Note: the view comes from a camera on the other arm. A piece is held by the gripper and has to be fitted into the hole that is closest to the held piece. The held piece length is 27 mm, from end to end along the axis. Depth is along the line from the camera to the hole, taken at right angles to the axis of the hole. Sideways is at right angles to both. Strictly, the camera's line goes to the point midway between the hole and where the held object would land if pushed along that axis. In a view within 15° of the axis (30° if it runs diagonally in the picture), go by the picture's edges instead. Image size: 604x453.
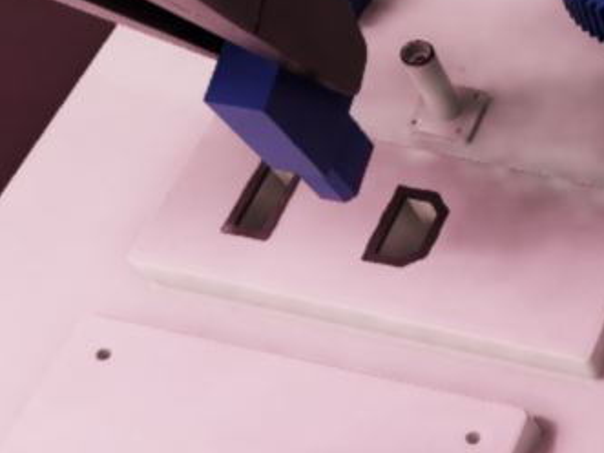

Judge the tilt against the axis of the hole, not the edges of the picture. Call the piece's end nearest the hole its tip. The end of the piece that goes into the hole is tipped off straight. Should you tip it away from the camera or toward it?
toward

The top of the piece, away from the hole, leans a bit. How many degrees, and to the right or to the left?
6.2° to the left

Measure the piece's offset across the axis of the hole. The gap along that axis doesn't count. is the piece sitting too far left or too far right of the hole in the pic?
too far left

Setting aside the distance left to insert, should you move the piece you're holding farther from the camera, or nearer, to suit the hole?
Farther
